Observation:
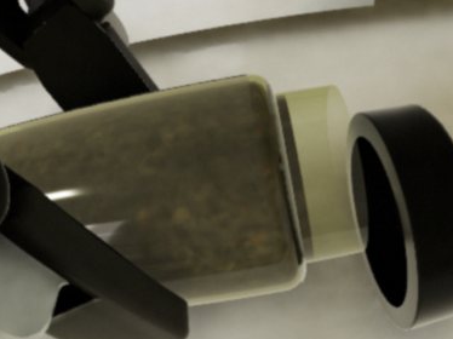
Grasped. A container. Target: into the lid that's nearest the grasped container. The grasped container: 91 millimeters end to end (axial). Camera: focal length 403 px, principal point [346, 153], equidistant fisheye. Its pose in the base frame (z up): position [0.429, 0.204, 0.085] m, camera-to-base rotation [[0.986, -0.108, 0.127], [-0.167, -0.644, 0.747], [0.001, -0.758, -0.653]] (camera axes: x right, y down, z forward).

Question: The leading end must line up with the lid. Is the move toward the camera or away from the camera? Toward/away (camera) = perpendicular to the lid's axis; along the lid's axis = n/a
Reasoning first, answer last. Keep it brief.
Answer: Leading end at [344, 168], lid at [374, 222]
Gap along the axis ≈ 3.3 mm
Pushed straight in, it lands at [360, 165]
Its miss has a component of 2.7 px away from the camera
Scale that way ≈ 1.13 px/mm
Offset = 2.7 / 1.13 = 2.4 mm
So: toward
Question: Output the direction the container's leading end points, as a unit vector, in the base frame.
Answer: [1.00, 0.08, 0.02]
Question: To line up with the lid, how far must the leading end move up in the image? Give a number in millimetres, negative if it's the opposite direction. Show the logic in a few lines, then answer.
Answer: Leading end at [344, 168], lid at [374, 222]
Gap along the axis ≈ 3.3 mm
Pushed straight in, it lands at [360, 165]
Its miss has a component of 59.1 px up in the image
Scale that way ≈ 4.92 px/mm
Offset = 59.1 / 4.92 = 12.0 mm
So: -12.0
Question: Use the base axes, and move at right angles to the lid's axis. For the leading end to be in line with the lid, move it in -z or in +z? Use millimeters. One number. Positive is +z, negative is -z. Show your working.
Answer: Move down in the image ≈ 12.0 mm, along [0.08, -0.74, -0.67]
Move away from the camera ≈ -2.4 mm, along [-0.06, 0.66, -0.74]
z: 12.0 × -0.67 + -2.4 × -0.74 = -6.3 mm
So: -6.3
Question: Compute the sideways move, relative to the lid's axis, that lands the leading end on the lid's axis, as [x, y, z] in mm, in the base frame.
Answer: [1.1, -10.5, -6.2]
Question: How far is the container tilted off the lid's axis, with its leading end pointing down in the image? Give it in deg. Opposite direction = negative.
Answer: +1
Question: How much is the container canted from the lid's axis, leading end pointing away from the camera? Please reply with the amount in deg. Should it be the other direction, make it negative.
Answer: -1
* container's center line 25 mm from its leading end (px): [224, 190]
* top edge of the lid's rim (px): [357, 137]
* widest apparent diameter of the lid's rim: 175 px
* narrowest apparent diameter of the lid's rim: 42 px
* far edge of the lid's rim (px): [357, 221]
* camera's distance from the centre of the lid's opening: 8.1 cm
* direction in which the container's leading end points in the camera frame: [0.97, -0.17, 0.17]
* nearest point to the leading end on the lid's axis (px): [358, 226]
